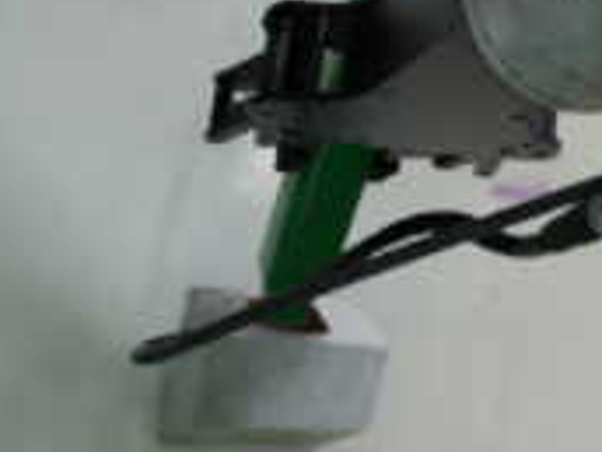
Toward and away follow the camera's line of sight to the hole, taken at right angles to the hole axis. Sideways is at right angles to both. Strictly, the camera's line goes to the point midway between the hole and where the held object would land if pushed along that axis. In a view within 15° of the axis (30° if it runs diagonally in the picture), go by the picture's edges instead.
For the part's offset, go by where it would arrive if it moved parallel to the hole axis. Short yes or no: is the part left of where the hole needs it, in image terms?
Yes
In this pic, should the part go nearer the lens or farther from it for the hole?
Farther
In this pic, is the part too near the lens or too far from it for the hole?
Too near
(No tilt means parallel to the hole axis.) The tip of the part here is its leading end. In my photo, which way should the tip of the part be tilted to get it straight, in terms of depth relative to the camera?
Toward the camera
